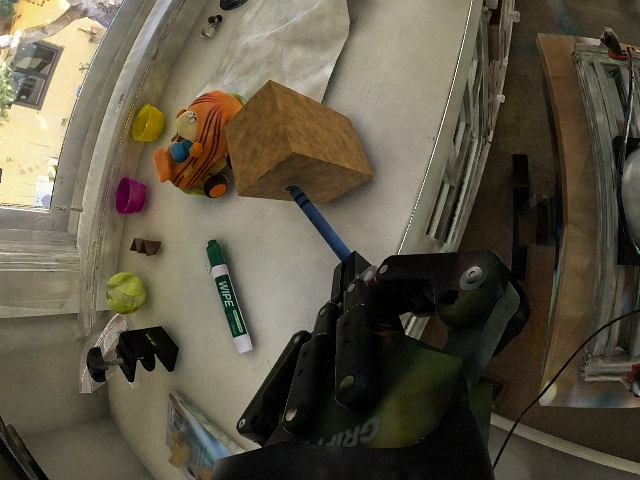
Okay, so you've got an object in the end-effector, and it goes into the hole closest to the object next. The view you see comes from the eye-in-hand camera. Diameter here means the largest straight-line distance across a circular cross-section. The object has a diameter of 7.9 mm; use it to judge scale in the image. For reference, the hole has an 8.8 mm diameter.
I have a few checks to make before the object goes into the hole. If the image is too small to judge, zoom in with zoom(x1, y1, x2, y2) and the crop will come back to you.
zoom(250, 160, 350, 260)
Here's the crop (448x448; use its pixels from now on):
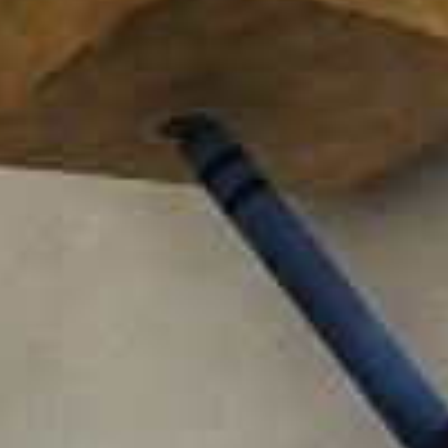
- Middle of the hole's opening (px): [181, 126]
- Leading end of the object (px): [197, 134]
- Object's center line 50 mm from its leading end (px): [408, 405]
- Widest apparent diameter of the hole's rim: 59 px
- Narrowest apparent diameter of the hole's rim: 23 px
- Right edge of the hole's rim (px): [209, 118]
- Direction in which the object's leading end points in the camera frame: [-0.59, -0.77, 0.25]
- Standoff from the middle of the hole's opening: 5 mm
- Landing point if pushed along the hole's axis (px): [188, 105]
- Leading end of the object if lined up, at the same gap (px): [189, 154]

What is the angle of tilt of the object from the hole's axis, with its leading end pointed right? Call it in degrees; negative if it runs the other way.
-19

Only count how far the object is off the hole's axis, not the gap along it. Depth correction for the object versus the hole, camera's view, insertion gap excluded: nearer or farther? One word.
farther

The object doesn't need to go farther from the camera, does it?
Yes, it does.

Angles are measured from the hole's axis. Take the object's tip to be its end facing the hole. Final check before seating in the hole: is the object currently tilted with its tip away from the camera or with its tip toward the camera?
It is tilted with its tip 4° away from the camera.

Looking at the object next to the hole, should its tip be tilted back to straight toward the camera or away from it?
Its tip should be tilted back toward the camera.
